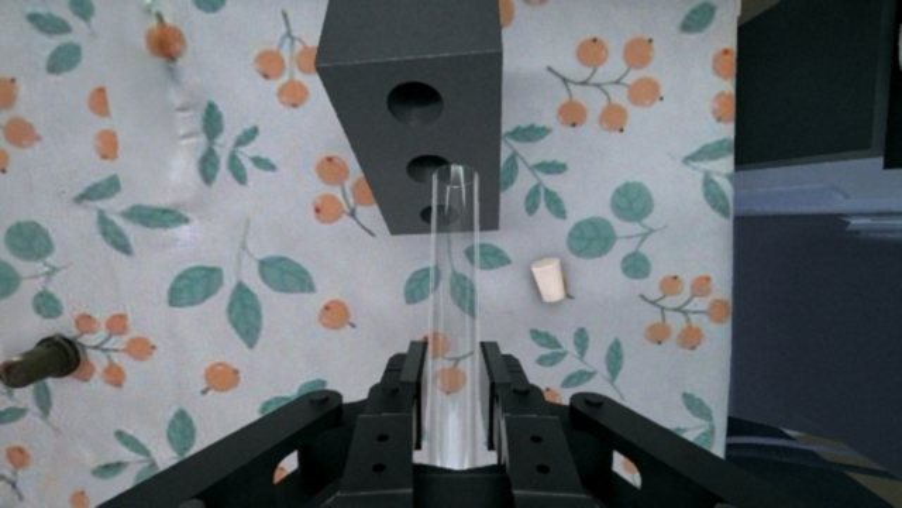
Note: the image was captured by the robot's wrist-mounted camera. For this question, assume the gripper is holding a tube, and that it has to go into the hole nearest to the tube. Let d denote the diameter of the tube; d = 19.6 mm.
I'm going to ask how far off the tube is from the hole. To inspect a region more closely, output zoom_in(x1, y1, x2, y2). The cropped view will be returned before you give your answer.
zoom_in(260, 40, 550, 330)
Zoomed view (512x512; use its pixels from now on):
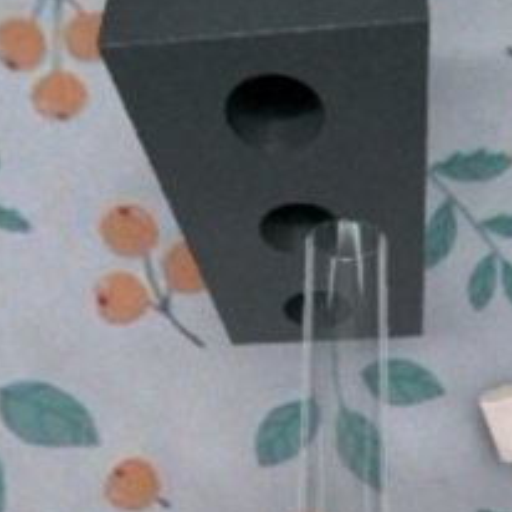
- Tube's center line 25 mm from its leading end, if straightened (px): (346, 326)
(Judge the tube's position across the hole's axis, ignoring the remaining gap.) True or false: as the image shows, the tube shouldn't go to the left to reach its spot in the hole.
False
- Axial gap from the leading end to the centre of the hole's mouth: 4.5 mm
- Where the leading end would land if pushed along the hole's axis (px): (346, 226)
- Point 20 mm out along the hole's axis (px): (298, 296)
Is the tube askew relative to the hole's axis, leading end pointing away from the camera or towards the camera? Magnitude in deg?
9 degrees towards
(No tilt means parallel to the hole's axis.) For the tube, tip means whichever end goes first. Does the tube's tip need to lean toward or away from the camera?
It needs to lean away from the camera.
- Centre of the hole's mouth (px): (300, 230)
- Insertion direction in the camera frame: [0.00, -0.89, 0.46]
